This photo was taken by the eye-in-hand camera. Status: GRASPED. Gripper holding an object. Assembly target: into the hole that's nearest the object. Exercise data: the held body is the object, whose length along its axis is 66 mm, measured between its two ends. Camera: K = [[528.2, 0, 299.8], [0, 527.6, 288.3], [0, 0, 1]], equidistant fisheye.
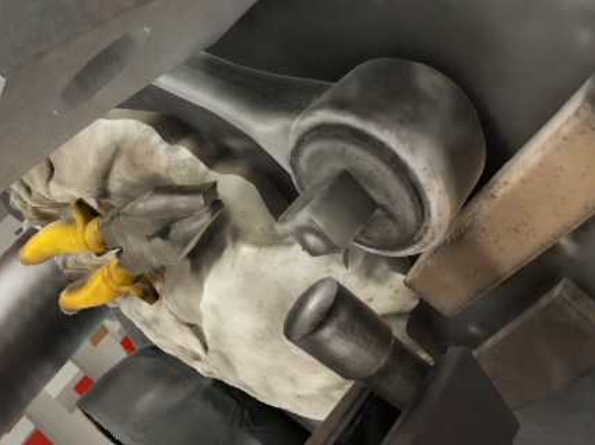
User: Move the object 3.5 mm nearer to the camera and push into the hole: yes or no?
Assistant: No. Swing the object's back end 10° to the left and 3° nearer to the camera, pivoting on its leading end. Then make that move, and guide it straight in.
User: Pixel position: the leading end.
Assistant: (308, 307)
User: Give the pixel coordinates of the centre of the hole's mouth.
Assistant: (101, 71)
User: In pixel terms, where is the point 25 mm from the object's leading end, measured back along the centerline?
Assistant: (407, 381)
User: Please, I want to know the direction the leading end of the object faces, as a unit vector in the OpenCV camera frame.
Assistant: [-0.74, -0.57, -0.35]
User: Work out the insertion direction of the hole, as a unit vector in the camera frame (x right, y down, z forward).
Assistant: [-0.63, -0.71, -0.31]
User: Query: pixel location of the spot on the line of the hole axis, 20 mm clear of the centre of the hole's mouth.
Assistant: (189, 170)
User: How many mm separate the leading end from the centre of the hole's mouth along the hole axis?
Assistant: 49.6 mm
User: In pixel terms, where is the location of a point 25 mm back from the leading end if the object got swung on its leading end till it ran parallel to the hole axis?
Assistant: (393, 401)
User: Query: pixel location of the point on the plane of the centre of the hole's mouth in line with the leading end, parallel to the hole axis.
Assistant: (103, 77)
